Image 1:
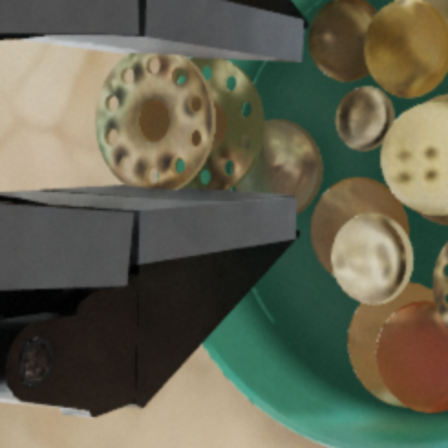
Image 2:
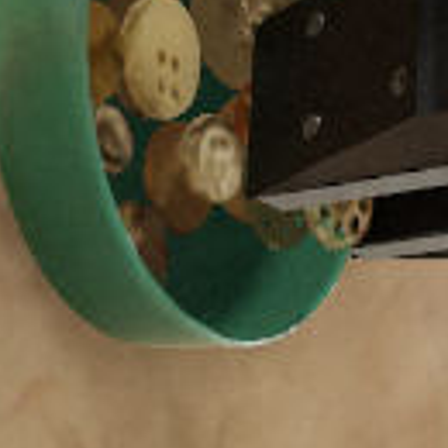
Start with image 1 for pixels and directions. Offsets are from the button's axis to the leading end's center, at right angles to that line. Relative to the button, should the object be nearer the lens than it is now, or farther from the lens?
Farther

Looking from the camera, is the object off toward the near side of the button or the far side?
Near side

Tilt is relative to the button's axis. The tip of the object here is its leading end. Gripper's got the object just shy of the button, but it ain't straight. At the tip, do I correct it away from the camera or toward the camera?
Away

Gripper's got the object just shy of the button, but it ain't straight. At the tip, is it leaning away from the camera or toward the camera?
Toward

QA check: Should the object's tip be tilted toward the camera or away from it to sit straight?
The tip should be tilted 4° away from the camera.

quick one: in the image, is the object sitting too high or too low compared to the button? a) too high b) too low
a

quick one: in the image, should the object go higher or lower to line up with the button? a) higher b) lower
b
